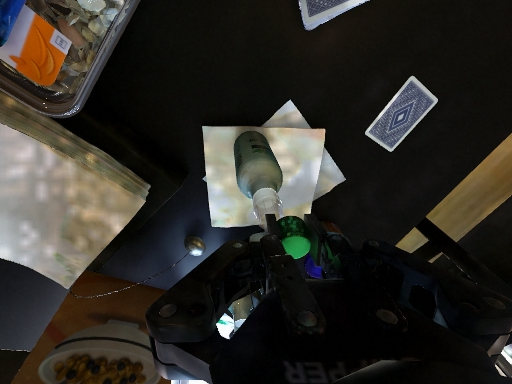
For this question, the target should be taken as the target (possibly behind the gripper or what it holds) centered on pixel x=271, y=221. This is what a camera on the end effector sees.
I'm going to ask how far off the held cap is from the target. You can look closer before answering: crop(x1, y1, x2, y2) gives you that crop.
crop(220, 180, 320, 280)
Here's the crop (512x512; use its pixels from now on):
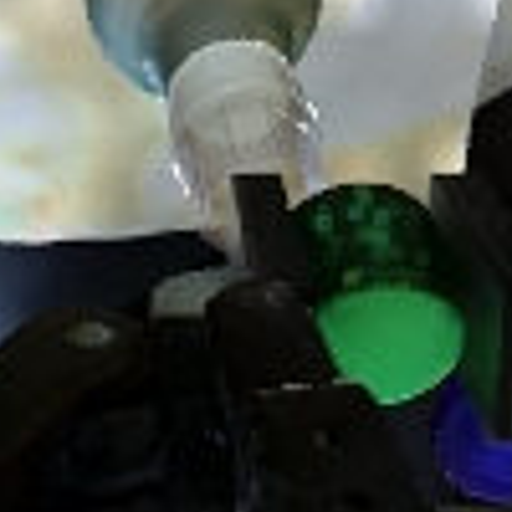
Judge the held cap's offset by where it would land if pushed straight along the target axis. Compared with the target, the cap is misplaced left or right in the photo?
Right
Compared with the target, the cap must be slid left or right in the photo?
Left
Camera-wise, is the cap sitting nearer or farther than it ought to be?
farther
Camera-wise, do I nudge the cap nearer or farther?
nearer
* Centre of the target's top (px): (266, 210)
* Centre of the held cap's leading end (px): (352, 248)
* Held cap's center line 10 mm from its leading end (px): (365, 295)
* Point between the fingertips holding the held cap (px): (351, 231)
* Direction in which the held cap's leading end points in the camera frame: [-0.06, -0.53, 0.85]
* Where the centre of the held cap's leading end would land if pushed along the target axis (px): (338, 209)
